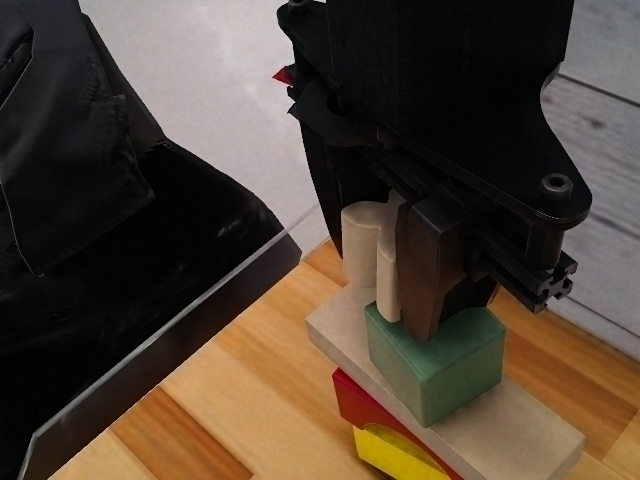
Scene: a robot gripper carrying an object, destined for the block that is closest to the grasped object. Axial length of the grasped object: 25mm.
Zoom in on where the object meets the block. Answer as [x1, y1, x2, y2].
[210, 140, 550, 480]
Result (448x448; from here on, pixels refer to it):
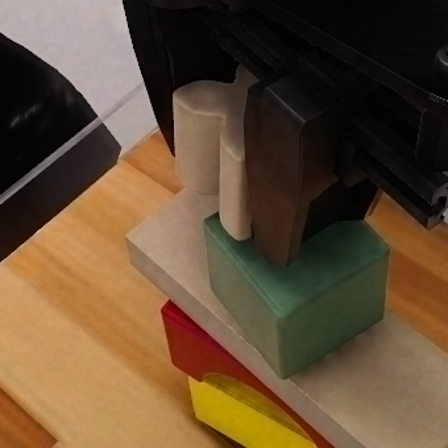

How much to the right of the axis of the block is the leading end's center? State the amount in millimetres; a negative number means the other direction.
-8.9

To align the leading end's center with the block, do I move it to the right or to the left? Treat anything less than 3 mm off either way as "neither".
right
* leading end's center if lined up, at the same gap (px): [293, 222]

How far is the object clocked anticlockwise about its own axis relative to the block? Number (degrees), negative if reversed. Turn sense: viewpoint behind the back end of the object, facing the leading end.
1

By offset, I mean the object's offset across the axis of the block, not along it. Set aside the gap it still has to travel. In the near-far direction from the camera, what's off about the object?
It's too far from the camera.

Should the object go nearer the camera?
Yes

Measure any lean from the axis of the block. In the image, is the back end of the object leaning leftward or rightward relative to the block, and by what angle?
Rightward, 4°

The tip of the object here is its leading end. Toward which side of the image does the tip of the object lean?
Left

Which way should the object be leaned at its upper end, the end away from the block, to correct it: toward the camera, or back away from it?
Toward the camera

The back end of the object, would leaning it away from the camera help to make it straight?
No
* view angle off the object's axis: 42°
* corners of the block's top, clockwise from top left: [199, 217], [308, 157], [393, 244], [277, 313]
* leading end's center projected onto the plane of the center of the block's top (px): [251, 194]
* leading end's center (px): [250, 185]
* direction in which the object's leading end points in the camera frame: [0.05, 0.71, 0.70]
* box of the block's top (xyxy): [199, 157, 393, 313]
